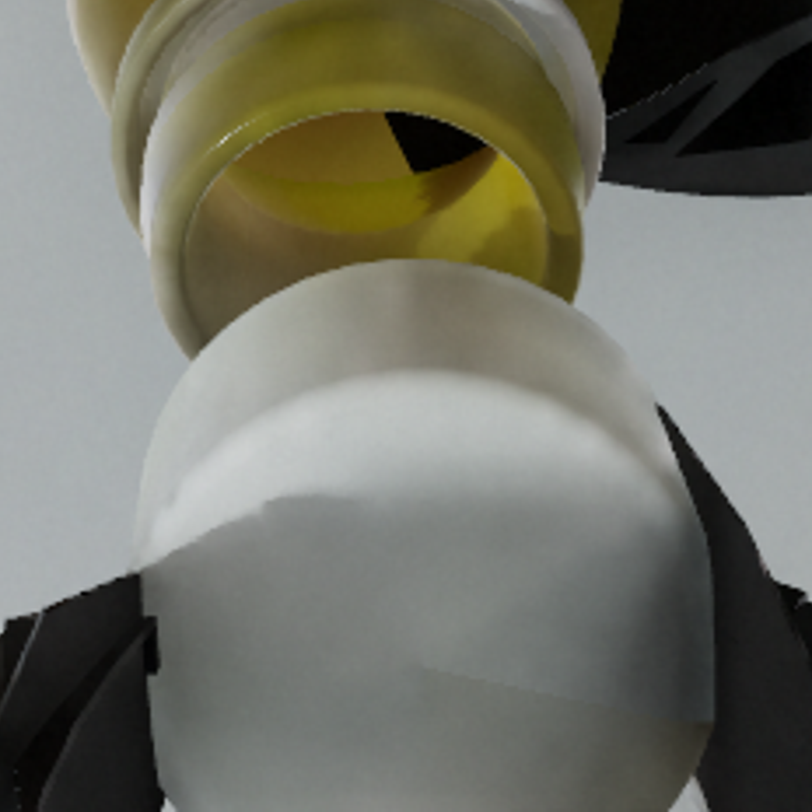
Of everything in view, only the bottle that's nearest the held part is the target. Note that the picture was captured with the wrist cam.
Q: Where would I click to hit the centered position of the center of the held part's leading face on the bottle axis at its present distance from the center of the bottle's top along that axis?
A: (388, 379)

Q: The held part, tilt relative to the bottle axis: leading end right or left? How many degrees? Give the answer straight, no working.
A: 0°

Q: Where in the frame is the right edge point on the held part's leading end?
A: (683, 490)

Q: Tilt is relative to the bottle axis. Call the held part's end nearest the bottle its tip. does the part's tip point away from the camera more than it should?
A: yes

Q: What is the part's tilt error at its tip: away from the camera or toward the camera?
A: The tip is off by 16° away from the camera.

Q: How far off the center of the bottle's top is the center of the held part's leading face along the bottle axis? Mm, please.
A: 8.9 mm

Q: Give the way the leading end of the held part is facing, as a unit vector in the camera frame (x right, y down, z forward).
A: [-0.01, -0.21, 0.98]

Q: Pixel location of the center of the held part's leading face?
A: (411, 513)

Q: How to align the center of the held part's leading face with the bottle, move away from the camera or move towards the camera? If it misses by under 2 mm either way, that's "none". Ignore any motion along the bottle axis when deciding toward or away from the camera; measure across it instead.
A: Towards

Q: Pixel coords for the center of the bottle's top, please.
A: (379, 283)

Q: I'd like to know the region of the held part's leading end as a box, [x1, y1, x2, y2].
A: [140, 256, 682, 756]

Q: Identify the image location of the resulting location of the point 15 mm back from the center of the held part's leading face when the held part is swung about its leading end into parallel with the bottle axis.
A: (430, 718)

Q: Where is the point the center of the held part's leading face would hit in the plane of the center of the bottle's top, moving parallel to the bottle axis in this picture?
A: (401, 412)

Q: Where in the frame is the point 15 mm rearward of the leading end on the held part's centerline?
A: (423, 651)
